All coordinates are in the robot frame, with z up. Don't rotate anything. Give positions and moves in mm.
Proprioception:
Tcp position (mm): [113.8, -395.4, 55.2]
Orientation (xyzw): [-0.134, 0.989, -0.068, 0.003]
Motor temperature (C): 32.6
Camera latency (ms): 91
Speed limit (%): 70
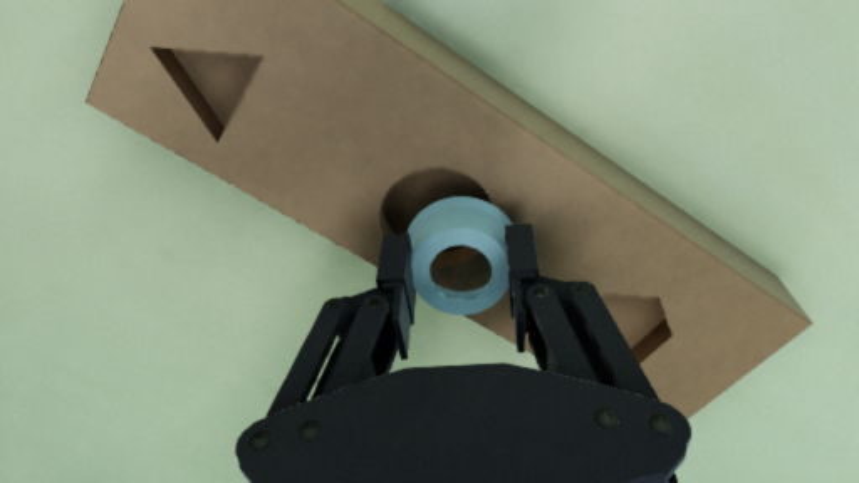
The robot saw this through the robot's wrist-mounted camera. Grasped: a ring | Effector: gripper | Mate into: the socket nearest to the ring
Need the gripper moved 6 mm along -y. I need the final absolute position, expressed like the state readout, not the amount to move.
[113.8, -401.4, 55.2]

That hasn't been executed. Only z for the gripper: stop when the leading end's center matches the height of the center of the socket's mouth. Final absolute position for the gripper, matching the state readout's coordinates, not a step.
[113.8, -395.4, 48.3]
